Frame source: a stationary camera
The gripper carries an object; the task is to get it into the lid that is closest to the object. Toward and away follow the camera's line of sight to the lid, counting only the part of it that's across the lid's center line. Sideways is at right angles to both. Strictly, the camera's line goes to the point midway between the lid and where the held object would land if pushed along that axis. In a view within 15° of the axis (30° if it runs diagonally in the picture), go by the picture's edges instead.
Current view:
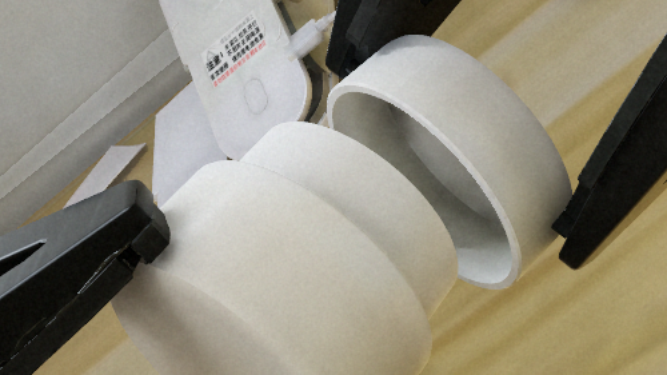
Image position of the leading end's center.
(356, 213)
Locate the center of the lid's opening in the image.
(418, 189)
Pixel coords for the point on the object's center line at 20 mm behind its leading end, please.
(246, 345)
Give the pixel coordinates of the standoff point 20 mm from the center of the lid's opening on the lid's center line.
(299, 302)
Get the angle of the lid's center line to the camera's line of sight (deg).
69°
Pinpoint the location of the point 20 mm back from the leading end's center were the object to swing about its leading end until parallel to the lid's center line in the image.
(225, 334)
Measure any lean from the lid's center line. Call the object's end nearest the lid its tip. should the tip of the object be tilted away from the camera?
no
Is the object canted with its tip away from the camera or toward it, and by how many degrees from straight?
Tip away from the camera, 8°
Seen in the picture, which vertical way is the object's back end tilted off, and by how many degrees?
Down, 7°
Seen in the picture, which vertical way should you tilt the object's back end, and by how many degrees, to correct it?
Up, 7°
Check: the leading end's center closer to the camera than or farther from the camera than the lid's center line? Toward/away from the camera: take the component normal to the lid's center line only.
Closer
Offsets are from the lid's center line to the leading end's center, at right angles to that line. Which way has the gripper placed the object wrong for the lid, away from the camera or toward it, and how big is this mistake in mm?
Toward the camera, 2.6 mm.
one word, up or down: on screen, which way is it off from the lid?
up
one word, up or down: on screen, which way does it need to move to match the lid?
down
